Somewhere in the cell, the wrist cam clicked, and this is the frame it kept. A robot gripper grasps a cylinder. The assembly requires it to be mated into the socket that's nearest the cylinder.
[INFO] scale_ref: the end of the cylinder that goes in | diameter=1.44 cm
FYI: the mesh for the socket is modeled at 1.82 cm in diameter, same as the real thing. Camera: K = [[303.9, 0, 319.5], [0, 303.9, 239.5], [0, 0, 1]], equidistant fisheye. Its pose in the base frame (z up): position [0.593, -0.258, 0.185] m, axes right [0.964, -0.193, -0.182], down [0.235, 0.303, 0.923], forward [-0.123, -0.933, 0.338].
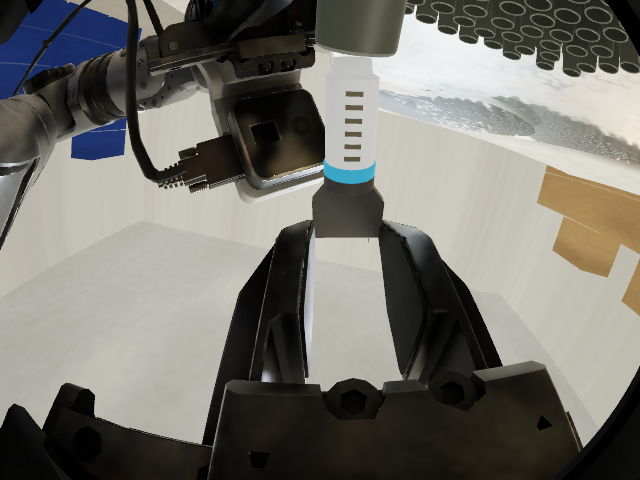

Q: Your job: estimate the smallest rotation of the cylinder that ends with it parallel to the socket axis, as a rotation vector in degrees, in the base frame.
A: [9, -6, -3]

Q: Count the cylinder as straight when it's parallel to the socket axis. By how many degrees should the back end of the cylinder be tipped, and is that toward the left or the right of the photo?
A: 5.4°, toward the left.

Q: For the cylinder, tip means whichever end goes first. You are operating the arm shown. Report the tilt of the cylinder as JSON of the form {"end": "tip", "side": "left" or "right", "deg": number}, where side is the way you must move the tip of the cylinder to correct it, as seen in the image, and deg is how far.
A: {"end": "tip", "side": "right", "deg": 5.4}

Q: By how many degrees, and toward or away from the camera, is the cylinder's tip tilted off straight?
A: 10.1 degrees, away from the camera.

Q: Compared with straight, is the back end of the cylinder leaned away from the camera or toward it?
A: Toward the camera

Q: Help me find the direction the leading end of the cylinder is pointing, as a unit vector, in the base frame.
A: [-0.12, 0.35, -0.93]

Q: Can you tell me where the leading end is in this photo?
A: [352, 57]

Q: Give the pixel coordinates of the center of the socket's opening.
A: [355, 46]

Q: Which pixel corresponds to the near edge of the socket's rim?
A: [355, 55]

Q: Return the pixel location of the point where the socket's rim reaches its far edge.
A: [356, 40]

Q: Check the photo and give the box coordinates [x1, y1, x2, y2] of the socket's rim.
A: [319, 39, 391, 56]

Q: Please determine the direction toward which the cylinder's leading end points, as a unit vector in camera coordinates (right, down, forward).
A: [-0.01, -0.78, -0.63]

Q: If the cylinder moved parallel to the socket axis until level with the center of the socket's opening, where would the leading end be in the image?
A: [354, 46]

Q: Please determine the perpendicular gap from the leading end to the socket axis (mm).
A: 0
